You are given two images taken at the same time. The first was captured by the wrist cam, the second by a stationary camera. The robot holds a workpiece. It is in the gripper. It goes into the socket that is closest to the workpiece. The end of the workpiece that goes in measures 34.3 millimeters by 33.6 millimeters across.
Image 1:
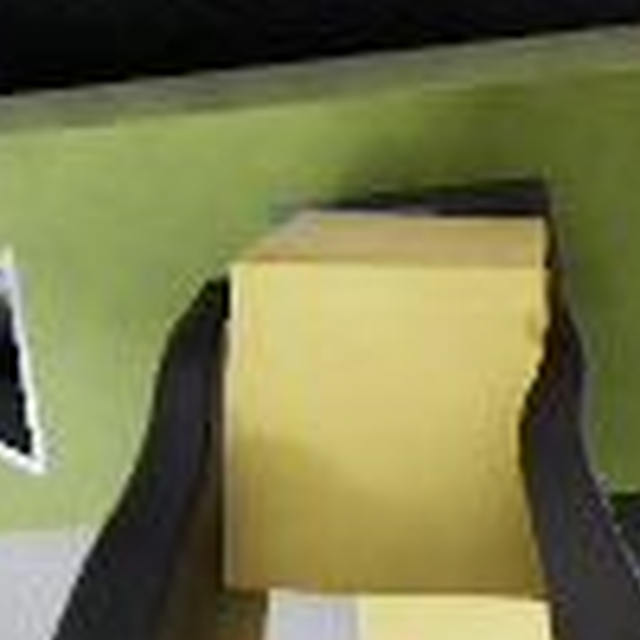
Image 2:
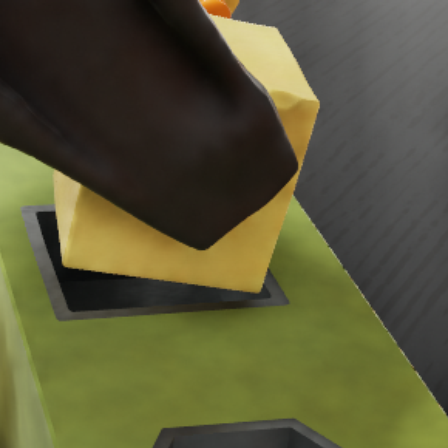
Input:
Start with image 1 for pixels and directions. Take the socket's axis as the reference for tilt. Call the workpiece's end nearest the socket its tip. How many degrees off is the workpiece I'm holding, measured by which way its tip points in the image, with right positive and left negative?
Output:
2°
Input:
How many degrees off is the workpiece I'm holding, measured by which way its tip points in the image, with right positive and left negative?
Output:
2°
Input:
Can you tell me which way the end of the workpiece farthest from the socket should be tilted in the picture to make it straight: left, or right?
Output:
Right
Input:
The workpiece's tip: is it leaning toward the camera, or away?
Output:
away
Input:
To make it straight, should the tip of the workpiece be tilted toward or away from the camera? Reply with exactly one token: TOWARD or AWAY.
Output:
TOWARD
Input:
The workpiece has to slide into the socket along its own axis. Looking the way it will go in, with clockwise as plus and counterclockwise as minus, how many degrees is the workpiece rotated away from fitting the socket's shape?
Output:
+7°
